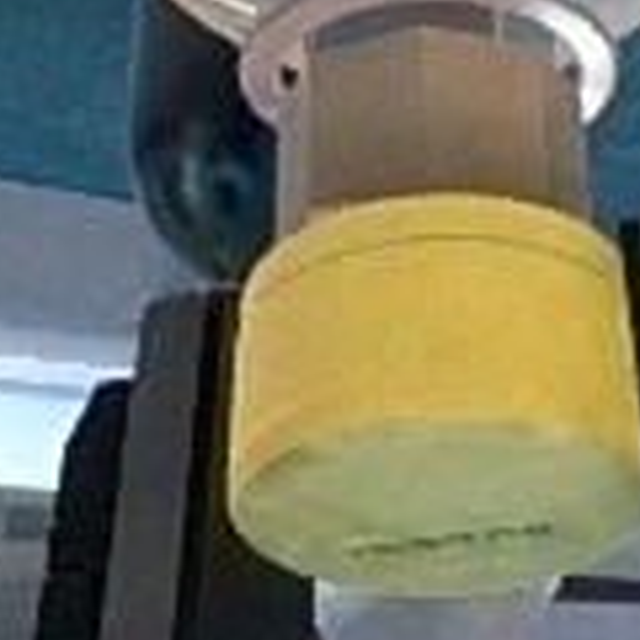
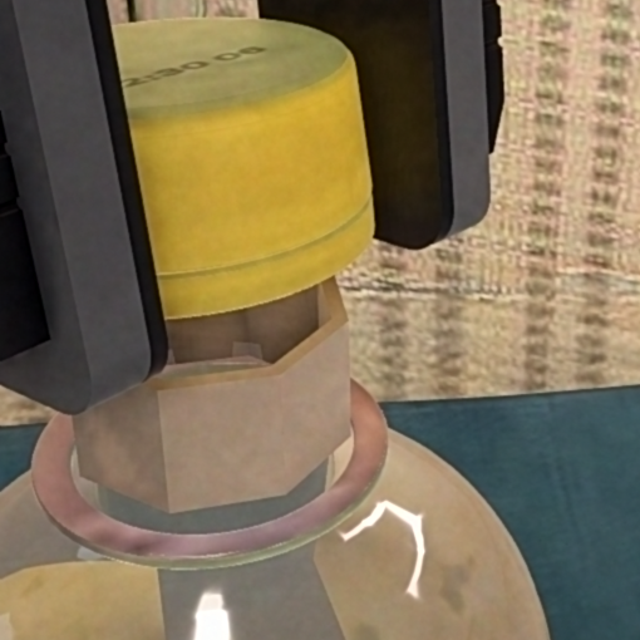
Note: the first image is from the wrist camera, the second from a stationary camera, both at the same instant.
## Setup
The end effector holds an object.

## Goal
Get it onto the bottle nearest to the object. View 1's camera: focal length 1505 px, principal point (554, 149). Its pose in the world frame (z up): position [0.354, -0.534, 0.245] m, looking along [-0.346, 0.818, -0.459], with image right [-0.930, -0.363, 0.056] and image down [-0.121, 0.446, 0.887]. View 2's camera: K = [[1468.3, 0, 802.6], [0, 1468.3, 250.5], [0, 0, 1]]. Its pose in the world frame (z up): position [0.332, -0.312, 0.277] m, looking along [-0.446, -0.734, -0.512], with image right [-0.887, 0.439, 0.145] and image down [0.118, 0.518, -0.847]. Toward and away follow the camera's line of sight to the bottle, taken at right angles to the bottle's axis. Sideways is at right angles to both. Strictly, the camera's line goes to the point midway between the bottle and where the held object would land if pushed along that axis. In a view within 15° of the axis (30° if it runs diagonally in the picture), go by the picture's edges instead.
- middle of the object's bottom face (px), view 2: (199, 246)

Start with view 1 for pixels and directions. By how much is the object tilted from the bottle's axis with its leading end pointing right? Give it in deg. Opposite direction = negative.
0
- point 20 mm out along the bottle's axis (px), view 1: (439, 506)
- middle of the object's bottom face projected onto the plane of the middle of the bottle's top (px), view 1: (442, 245)
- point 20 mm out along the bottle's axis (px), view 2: (190, 106)
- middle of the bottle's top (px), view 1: (434, 254)

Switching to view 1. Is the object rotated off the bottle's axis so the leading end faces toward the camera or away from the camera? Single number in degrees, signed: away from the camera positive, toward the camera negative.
+10

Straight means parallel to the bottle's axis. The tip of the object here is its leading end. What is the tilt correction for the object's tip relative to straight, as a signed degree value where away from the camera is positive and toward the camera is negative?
-10°
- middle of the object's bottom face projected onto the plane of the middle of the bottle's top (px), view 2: (203, 295)
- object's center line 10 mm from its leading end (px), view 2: (182, 139)

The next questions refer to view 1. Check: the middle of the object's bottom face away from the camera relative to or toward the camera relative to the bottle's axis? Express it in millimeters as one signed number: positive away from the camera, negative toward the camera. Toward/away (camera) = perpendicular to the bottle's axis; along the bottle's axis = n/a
-1.8

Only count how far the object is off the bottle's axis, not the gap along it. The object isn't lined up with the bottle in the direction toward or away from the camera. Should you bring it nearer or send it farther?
Farther
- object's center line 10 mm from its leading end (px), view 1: (446, 426)
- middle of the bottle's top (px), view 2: (206, 306)
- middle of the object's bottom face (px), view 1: (443, 308)
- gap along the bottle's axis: 5.2 mm

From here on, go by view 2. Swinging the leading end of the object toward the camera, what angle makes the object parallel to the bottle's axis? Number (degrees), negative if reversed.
-9
